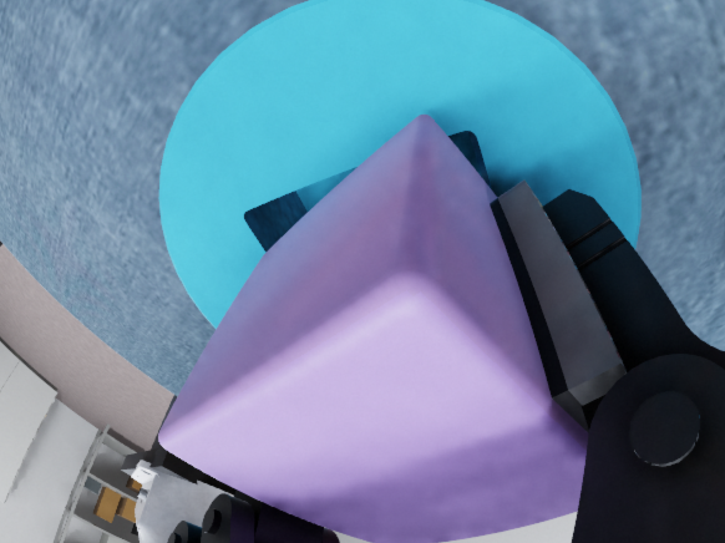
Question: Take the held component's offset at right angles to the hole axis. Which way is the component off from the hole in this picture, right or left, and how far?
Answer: Right, 4.6 mm
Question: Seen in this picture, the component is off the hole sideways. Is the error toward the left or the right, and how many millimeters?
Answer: Toward the right, 4.6 mm
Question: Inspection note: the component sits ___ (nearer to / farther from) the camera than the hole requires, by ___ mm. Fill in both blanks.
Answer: Nearer to, 4.7 mm
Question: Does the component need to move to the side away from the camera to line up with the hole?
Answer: Yes
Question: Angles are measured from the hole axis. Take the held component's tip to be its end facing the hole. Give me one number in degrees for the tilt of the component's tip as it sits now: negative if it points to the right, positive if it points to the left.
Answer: -2.4°
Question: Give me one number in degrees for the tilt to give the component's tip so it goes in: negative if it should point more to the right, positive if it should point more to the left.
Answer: +2.4°
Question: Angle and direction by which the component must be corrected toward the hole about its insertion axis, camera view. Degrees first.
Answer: 21.0° clockwise
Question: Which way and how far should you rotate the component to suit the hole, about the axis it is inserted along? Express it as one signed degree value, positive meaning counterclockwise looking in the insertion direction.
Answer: -21.0°
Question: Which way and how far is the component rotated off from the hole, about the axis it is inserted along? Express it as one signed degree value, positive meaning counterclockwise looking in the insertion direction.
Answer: +21.0°
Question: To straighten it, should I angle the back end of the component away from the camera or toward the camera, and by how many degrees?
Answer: Away from the camera, 3.1 degrees
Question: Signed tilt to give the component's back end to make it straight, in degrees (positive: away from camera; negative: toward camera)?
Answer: +3.1°
